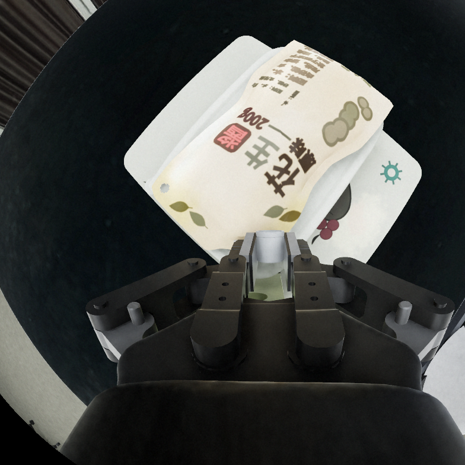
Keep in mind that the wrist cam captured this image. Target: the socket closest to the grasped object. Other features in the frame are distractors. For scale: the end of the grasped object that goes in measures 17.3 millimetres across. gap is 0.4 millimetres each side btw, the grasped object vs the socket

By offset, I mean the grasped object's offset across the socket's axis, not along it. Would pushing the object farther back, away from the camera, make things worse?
No
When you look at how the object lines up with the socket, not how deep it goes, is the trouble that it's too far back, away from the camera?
No
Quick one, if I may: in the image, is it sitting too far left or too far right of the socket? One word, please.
right
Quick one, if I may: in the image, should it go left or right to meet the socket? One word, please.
left
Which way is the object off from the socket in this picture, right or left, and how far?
Right, 11.0 mm
